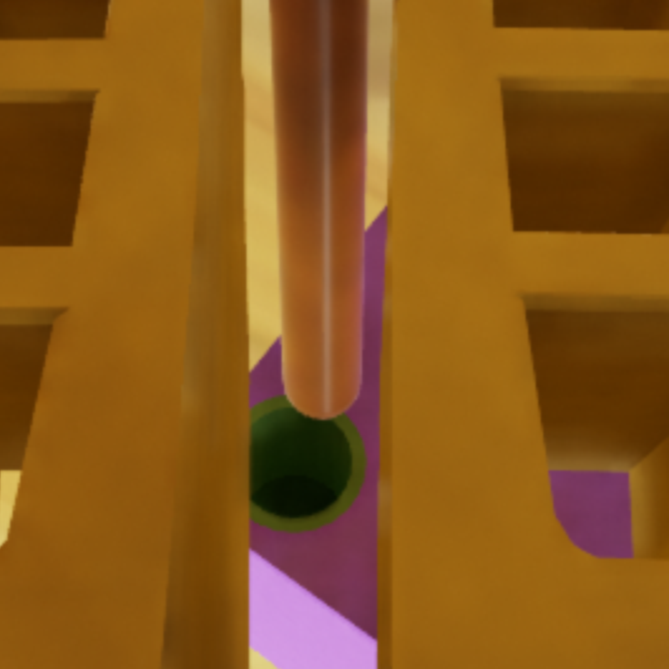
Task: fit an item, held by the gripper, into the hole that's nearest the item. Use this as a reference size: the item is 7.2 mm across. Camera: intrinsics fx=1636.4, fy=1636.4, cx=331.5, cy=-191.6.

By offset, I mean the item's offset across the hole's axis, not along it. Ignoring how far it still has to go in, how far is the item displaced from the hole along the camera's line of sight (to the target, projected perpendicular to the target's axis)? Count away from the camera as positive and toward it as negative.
-1.6 mm

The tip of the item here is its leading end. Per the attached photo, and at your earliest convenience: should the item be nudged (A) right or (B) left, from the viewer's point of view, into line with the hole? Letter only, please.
B
